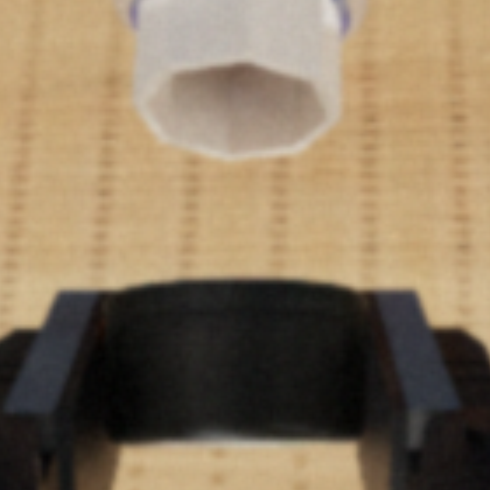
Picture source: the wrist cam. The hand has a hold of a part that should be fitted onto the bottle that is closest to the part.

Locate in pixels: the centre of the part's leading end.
(234, 297)
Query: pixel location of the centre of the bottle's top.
(238, 112)
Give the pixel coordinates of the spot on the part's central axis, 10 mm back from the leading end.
(235, 383)
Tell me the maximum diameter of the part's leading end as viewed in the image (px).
263
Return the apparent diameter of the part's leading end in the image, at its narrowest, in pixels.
38
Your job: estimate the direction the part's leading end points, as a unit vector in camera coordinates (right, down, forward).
[-0.01, -0.99, 0.15]
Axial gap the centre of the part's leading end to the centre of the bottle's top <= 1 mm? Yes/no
no
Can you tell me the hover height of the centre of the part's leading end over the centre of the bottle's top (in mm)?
22.6
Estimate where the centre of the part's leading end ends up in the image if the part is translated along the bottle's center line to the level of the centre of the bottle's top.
(240, 128)
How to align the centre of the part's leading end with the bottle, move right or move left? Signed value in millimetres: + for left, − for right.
0.3
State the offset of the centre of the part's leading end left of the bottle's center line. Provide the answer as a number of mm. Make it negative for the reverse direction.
-0.3
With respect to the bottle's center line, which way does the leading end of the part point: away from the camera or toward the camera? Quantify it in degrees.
13° toward
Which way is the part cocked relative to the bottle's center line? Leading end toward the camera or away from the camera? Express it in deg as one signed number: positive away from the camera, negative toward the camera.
-13
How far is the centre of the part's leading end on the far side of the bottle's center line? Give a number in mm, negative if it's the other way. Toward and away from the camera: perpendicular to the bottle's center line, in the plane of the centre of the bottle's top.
4.0
